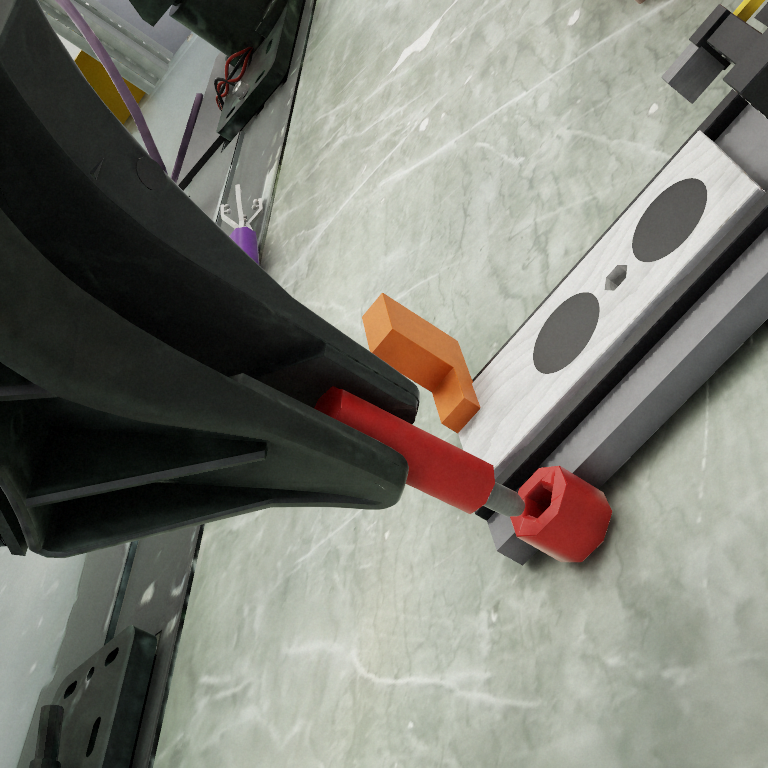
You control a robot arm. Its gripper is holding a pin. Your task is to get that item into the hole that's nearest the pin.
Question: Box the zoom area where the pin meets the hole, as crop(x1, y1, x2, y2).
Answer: crop(420, 420, 610, 610)
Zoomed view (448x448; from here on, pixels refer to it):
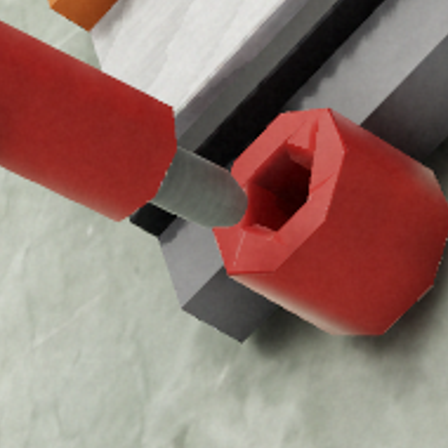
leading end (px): (236, 209)
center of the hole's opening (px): (276, 190)
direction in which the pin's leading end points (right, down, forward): [0.79, 0.41, 0.45]
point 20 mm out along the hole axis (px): (125, 100)
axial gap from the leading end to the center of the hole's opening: 5 mm
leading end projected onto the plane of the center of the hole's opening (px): (276, 233)

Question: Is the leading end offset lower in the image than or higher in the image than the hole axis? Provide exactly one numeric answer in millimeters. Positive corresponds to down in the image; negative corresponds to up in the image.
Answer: 4

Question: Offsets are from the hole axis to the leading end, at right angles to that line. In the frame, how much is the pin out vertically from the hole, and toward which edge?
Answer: 4 mm, toward the bottom edge

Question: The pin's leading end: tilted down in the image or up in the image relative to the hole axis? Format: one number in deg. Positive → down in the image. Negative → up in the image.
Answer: -3.5

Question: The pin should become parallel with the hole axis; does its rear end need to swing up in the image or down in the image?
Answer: up

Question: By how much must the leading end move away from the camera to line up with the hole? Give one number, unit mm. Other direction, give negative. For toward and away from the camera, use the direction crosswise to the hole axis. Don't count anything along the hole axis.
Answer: 4

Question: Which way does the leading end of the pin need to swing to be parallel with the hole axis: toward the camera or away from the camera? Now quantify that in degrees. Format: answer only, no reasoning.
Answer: toward, 2.7°
